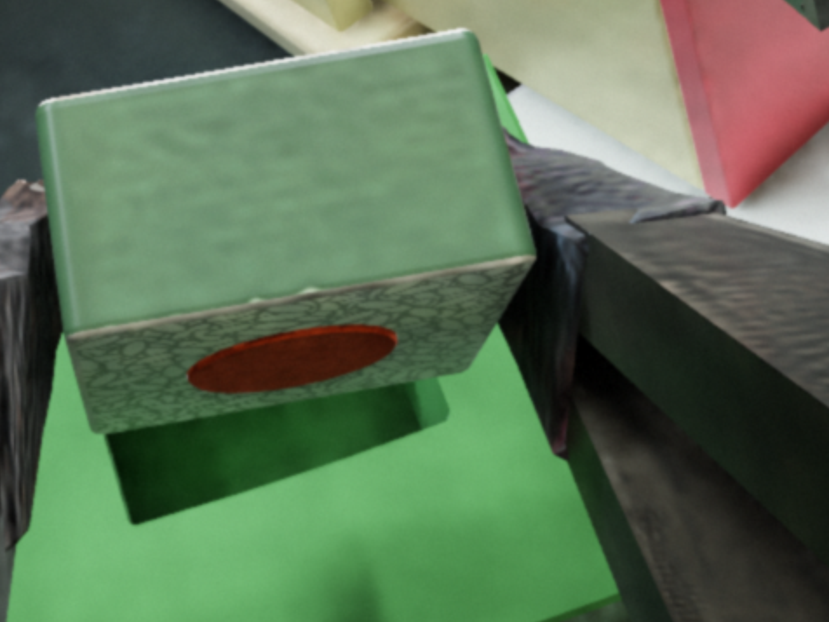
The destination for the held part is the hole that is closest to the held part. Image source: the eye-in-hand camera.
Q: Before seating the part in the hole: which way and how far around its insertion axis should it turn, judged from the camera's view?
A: counterclockwise 8°
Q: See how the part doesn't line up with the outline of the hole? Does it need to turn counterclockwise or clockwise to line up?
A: counterclockwise
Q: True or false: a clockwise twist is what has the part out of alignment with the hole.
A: True
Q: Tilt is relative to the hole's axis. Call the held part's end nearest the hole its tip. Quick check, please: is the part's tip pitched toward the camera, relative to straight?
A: No
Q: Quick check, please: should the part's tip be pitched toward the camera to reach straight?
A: Yes
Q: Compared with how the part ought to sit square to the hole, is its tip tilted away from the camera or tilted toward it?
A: Away from the camera
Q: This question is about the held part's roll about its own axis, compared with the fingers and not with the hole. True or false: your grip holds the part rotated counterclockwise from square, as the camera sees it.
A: True
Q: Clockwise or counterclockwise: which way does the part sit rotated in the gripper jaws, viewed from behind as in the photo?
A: Counterclockwise
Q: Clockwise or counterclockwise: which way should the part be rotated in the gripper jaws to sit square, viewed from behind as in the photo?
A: Clockwise
